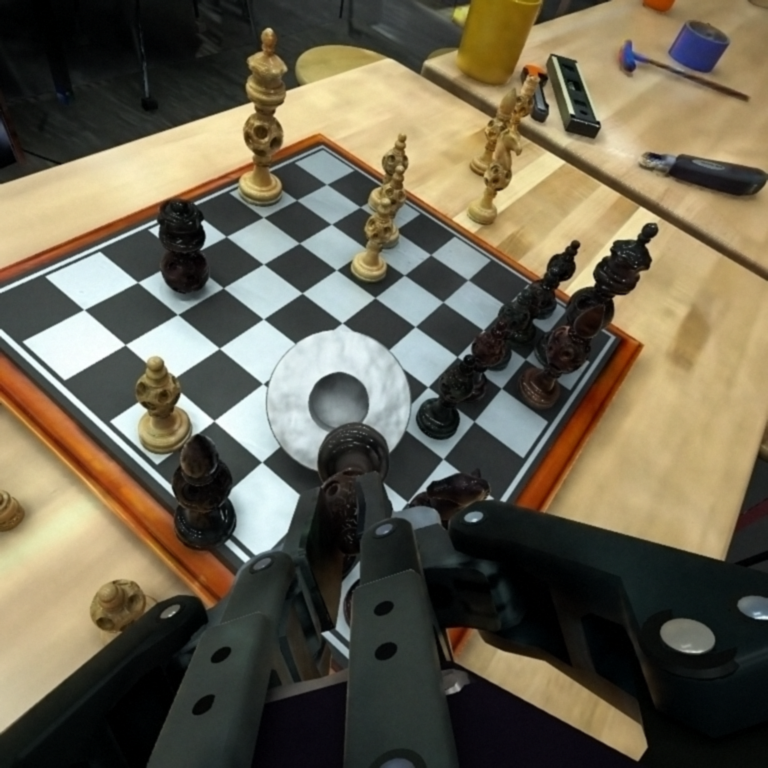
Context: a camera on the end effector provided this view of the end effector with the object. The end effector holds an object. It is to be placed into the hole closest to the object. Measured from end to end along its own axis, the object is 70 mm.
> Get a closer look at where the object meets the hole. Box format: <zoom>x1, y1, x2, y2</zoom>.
<zoom>230, 320, 480, 570</zoom>
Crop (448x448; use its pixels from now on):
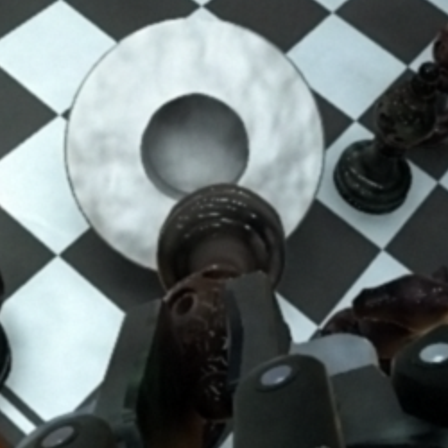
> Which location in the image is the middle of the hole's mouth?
(195, 148)
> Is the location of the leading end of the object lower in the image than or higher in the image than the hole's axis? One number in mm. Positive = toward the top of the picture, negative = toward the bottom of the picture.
-17.4
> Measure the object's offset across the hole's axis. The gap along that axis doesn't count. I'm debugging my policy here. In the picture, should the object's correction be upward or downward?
Upward
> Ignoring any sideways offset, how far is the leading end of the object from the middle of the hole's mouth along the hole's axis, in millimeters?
Can't tell exactly from nearly end-on: probably 33 to 61 mm. A look from the side would help.
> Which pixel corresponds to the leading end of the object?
(222, 244)
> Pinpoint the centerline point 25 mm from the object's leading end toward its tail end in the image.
(221, 289)
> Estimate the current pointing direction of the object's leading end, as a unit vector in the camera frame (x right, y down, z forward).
[-0.05, -0.21, 0.98]
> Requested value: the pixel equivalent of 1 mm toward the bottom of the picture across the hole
3.5
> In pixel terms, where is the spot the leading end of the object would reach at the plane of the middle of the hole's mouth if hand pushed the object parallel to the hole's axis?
(226, 209)
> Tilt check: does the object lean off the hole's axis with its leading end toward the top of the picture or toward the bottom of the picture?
up
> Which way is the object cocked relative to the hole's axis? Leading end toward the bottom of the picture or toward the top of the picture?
up
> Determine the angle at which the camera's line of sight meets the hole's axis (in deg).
4.8 deg
